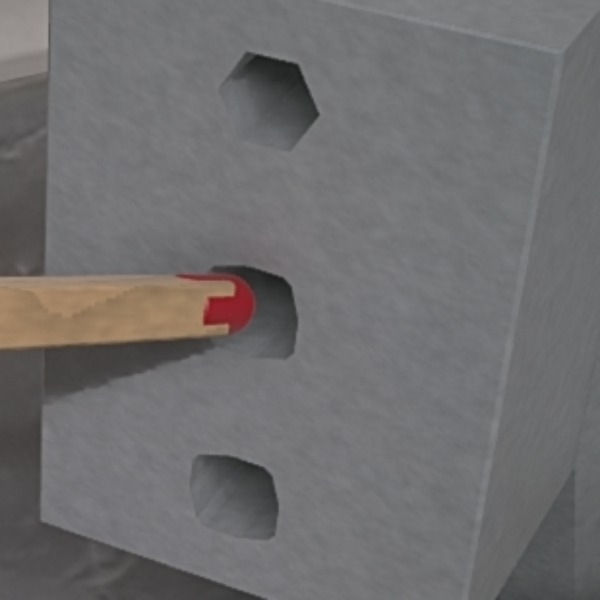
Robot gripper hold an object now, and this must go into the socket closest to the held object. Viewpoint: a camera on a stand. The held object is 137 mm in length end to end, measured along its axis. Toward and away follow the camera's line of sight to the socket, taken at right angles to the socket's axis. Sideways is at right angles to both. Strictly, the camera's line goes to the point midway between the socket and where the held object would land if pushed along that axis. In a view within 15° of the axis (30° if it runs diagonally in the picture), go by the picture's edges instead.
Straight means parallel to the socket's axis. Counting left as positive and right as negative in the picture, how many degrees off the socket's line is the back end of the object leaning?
20.1°

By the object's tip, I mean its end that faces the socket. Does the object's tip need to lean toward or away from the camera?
It needs to lean toward the camera.

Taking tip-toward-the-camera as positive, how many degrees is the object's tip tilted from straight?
-16.4 degrees

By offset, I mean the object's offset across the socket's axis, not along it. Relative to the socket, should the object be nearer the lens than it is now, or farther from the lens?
Farther

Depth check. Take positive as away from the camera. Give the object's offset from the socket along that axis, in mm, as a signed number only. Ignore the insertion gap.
-1.0

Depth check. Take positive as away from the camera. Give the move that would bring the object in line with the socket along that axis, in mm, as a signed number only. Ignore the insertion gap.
+1.0

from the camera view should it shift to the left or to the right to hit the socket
to the right

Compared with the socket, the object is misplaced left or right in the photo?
Left
